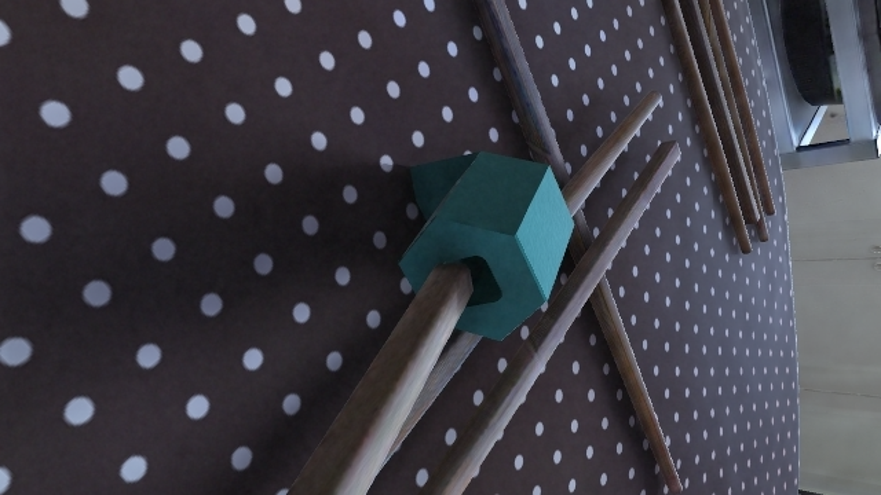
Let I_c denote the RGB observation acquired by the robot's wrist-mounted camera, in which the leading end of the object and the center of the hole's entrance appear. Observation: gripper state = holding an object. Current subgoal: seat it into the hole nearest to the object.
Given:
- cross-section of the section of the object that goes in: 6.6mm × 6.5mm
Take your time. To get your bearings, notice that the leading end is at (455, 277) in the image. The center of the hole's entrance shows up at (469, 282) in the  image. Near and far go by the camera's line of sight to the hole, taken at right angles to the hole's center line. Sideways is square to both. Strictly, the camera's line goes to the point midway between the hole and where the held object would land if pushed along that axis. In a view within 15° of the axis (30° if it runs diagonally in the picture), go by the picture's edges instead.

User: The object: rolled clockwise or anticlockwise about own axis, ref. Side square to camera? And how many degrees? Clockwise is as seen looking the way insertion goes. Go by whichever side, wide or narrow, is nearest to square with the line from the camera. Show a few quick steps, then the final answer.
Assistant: Across its leading end, its midline runs from (438, 276) to (472, 278)
Square to the camera, that would run from (439, 267) to (470, 286)
So it's rolled about 35° anticlockwise
Final answer: Anticlockwise, 35°

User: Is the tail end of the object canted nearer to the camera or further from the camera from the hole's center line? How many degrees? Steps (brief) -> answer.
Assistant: If it were straight, the object would be seen about 41° from end-on
It's seen about 37° from end-on
Its tail end leans 41 - 37 = 4° nearer to the camera, so its leading end points further from the camera
Final answer: Nearer, 4°

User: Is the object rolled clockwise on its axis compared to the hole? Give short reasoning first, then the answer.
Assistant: Across its leading end, its midline runs from (438, 276) to (472, 278)
Matched to the hole, that would run from (439, 281) to (471, 273)
So it's rolled about 16° clockwise
Final answer: Yes
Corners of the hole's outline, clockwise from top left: (433, 265), (482, 253), (506, 300), (457, 308)
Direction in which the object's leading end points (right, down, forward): [0.33, -0.48, 0.81]

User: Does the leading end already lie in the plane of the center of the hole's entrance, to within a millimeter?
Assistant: Yes
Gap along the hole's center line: 0.3 mm
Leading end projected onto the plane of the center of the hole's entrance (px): (455, 276)
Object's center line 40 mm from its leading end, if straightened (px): (350, 460)
